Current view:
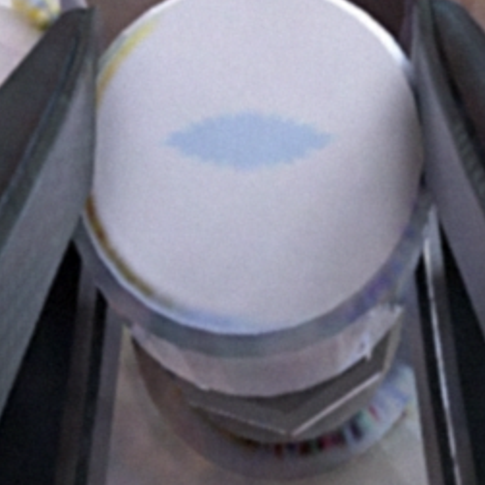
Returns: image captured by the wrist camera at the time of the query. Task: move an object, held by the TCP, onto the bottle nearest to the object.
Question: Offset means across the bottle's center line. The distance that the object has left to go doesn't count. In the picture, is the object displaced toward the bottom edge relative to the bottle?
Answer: No
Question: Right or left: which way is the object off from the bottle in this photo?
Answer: It's off to the left.
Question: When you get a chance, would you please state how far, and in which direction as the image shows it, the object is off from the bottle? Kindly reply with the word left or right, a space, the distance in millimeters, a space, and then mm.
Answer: left 1.1 mm
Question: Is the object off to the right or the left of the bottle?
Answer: It's off to the left.
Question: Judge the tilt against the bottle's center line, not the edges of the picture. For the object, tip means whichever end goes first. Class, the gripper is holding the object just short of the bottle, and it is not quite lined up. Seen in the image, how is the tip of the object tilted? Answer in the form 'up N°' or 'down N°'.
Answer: down 5°
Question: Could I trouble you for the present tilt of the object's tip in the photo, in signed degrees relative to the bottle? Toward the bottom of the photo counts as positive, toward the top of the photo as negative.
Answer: +5°
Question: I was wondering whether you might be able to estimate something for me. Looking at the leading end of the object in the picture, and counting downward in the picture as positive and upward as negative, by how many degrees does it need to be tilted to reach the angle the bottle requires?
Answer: -5°
